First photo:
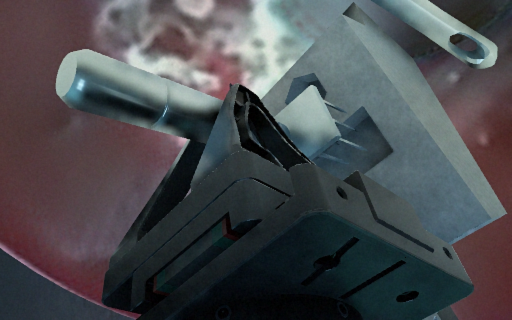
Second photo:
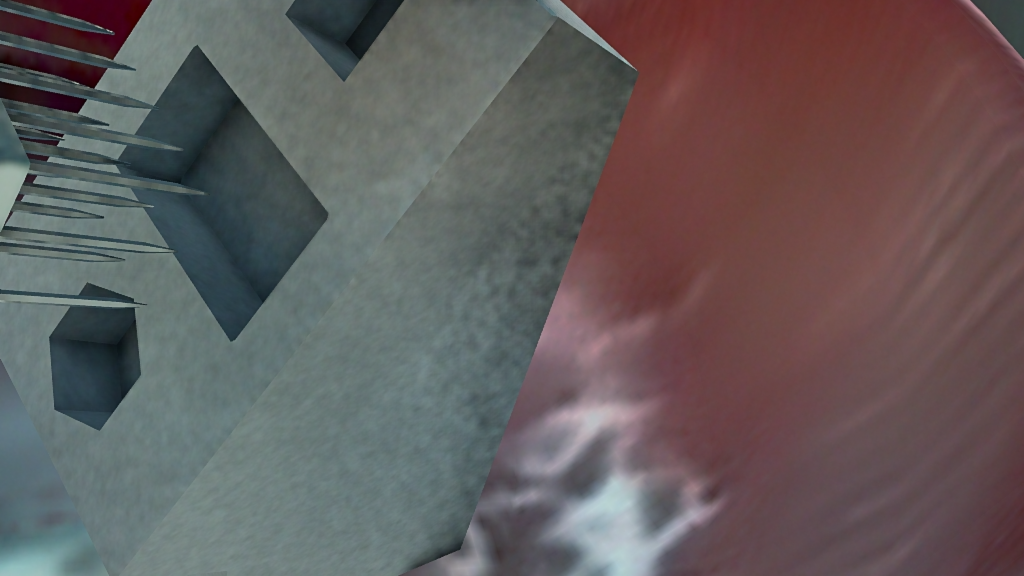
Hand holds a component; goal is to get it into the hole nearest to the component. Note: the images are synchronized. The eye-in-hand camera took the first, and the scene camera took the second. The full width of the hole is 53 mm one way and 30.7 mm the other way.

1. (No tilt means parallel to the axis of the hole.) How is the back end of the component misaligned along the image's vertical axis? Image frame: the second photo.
Tilted down
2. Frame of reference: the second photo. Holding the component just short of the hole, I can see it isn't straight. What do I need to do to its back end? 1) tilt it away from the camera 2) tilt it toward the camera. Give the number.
2
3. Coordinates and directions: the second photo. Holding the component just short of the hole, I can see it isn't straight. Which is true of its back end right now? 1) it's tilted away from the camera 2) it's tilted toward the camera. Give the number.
1
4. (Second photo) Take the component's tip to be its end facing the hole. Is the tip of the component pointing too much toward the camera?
Yes
